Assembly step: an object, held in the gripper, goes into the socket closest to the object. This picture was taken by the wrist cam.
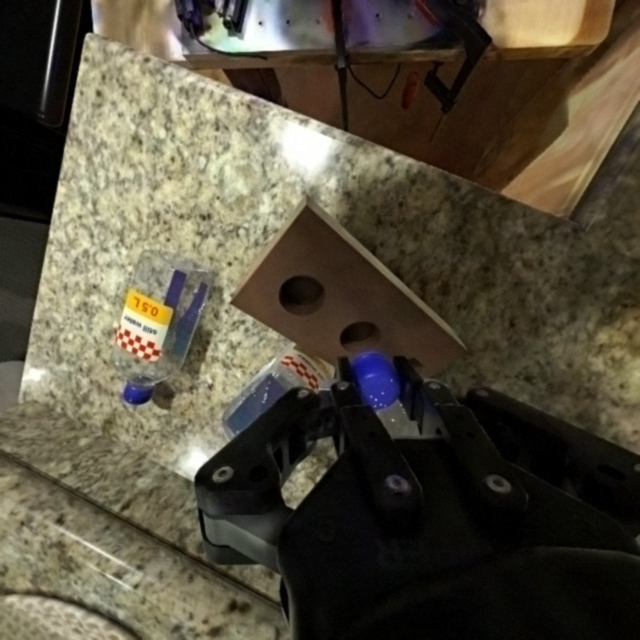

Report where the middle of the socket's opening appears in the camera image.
[360, 338]
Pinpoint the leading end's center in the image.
[369, 369]
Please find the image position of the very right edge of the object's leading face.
[391, 363]
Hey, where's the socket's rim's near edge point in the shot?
[356, 322]
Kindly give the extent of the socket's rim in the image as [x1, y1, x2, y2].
[339, 321, 380, 353]
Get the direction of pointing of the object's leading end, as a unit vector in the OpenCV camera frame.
[0.00, -0.46, 0.89]
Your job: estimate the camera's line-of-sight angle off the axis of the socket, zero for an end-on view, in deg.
41.0
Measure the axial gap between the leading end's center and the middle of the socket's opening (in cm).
3.85
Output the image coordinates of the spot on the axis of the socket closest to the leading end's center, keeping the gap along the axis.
[370, 375]
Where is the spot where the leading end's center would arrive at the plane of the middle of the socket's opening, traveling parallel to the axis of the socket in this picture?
[359, 332]
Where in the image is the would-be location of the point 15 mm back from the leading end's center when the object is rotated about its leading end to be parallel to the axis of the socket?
[374, 387]
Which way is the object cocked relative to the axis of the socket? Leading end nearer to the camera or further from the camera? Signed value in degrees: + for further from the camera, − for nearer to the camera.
8.2
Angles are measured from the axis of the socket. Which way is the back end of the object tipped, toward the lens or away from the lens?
Toward the lens
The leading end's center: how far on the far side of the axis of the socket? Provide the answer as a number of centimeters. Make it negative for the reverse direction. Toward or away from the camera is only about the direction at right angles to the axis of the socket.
-0.59
